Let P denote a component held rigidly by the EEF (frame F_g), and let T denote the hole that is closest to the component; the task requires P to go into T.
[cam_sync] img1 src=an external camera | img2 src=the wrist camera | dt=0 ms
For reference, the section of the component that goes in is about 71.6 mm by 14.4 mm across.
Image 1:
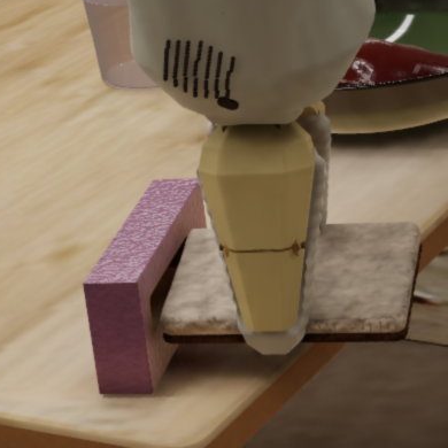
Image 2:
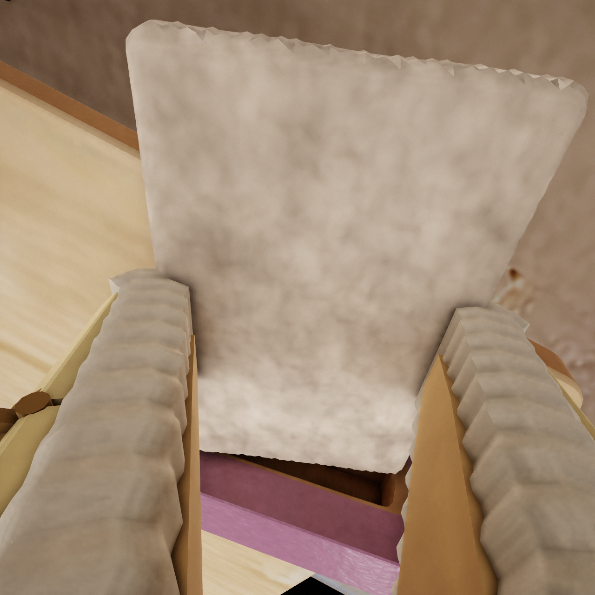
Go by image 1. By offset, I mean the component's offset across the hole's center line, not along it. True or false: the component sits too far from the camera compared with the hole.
False
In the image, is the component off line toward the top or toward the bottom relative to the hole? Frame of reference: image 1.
Toward the bottom
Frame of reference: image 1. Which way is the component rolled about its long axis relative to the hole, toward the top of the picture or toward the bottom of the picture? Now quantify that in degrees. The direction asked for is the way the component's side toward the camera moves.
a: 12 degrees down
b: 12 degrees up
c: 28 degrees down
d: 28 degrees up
a
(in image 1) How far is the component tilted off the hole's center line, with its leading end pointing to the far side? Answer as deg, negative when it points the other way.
-1
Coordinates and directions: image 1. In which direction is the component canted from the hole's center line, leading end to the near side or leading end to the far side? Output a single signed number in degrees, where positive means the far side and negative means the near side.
-1
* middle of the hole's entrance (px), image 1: [171, 281]
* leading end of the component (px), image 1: [174, 284]
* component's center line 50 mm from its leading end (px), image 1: [285, 282]
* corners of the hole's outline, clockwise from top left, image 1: [187, 232], [192, 265], [153, 333], [148, 298]
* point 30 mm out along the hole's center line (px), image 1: [237, 280]
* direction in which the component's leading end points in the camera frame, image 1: [-0.95, 0.03, 0.30]
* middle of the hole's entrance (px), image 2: [284, 447]
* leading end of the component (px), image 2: [292, 445]
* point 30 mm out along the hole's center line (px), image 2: [294, 386]
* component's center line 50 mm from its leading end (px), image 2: [312, 327]
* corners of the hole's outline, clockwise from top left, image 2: [196, 398], [395, 459], [394, 510], [171, 435]
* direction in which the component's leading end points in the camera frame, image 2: [-0.11, 0.84, 0.54]
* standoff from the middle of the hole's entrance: 1.8 mm
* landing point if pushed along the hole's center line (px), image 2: [291, 448]
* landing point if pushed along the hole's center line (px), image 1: [170, 284]
